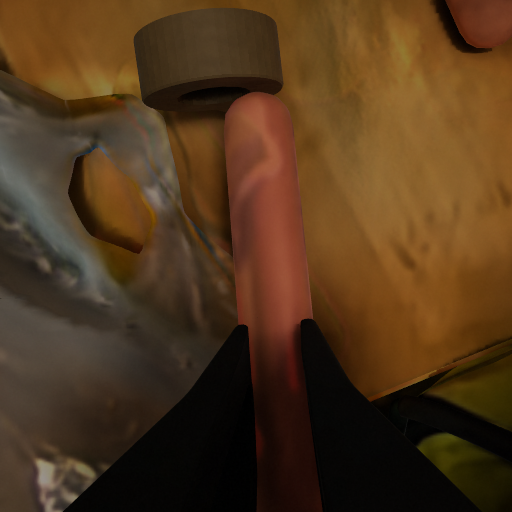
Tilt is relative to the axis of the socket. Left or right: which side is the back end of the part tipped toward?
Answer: Left
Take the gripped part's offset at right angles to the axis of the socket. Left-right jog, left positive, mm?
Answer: 11.3 mm
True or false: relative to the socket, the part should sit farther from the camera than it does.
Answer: True
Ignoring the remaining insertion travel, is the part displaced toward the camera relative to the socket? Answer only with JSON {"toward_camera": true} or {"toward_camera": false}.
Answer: {"toward_camera": true}
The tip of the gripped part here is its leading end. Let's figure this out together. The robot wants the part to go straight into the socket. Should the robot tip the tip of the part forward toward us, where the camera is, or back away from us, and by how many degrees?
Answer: Forward toward us, 16 degrees.
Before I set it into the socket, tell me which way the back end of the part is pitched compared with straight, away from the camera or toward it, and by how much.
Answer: Toward the camera by 16°
